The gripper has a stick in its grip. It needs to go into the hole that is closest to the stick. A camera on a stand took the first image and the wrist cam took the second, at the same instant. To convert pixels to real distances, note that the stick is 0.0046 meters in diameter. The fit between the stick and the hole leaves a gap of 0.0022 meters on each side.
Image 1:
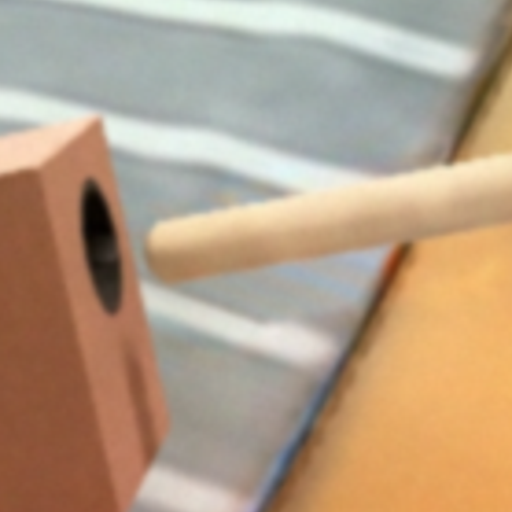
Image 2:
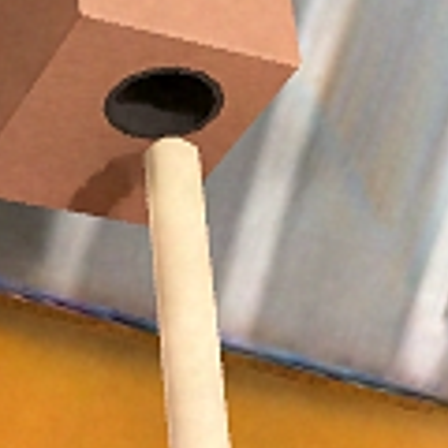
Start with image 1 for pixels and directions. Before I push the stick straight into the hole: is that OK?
Yes. It's lined up and straight, so slide it straight in.
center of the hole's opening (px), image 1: (102, 247)
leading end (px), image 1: (149, 256)
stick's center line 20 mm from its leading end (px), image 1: (440, 201)
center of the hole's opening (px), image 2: (164, 104)
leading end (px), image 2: (170, 145)
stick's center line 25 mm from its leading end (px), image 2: (195, 405)
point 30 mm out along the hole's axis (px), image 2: (201, 418)
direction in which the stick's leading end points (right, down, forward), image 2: [-0.11, -0.83, 0.55]
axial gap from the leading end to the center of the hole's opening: 3.0 mm
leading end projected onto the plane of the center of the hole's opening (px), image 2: (167, 117)
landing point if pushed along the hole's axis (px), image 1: (109, 263)

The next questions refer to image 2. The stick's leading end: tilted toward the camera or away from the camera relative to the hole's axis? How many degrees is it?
away, 1°

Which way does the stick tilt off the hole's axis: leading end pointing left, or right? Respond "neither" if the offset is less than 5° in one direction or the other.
neither
